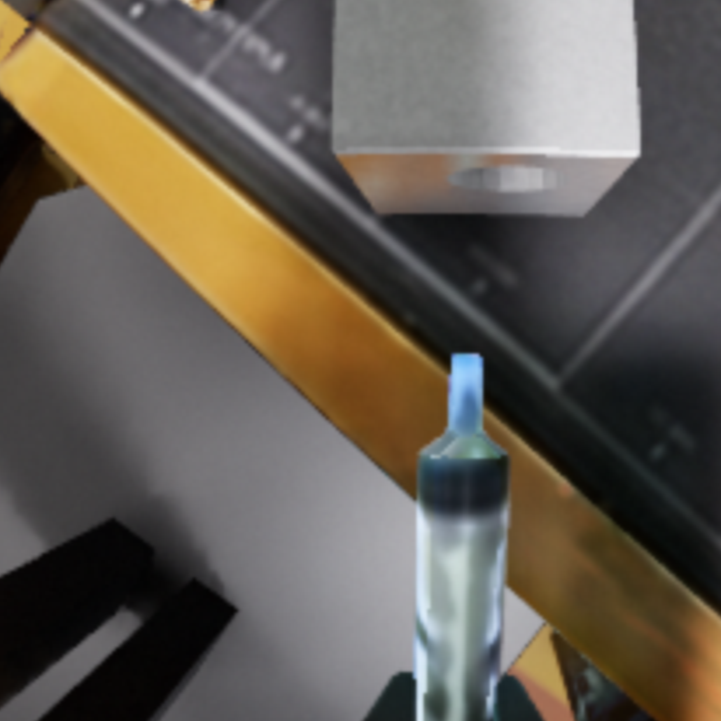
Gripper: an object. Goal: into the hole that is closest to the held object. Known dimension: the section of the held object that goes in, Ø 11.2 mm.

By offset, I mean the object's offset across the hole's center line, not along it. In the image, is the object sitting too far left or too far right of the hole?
Left
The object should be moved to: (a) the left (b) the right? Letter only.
b
